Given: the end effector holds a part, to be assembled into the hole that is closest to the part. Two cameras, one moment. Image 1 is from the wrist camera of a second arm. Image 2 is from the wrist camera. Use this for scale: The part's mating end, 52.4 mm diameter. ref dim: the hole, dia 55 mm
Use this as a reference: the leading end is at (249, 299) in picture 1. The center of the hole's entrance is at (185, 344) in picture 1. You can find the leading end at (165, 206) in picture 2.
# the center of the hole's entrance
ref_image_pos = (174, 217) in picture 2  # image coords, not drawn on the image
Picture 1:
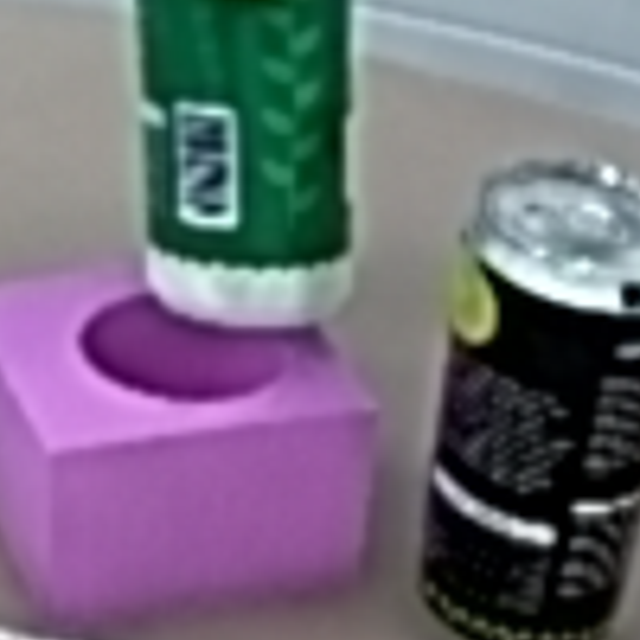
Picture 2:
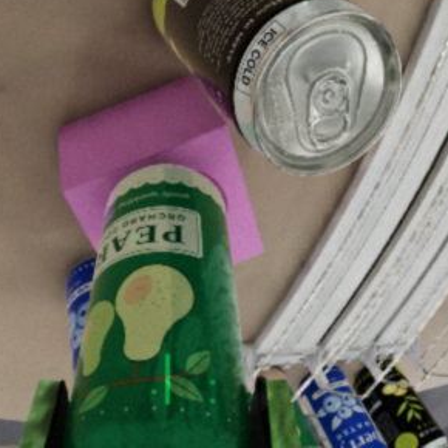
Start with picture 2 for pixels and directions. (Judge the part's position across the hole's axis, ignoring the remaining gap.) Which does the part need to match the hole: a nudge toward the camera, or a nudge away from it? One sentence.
It needs a nudge away from the camera.

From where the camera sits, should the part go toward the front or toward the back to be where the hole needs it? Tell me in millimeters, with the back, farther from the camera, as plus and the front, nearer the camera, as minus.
+17.9 mm

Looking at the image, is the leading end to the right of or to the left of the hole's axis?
Left

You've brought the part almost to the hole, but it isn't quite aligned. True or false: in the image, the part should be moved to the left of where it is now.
False

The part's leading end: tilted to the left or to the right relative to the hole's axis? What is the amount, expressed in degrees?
Right, 14°
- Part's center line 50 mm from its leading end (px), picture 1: (248, 128)
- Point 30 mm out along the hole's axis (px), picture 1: (187, 255)
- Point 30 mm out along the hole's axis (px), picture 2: (190, 257)
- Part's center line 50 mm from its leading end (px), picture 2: (163, 288)
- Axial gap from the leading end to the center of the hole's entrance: 12.0 mm
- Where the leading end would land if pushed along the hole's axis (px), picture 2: (160, 191)
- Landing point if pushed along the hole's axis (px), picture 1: (247, 334)

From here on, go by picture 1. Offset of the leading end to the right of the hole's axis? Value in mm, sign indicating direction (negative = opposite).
16.1
